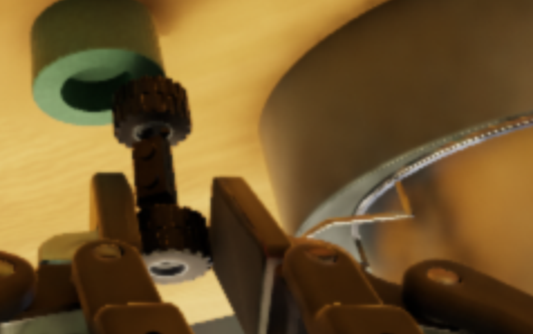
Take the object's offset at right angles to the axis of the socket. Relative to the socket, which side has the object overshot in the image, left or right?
Right
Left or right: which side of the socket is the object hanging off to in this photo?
right
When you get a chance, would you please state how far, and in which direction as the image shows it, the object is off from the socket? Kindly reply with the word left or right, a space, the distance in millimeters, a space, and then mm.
right 13.3 mm
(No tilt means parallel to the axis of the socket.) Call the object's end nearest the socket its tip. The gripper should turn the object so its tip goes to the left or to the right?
So the tip goes to the left.
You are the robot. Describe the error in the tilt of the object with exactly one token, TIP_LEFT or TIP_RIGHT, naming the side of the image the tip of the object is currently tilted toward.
TIP_RIGHT
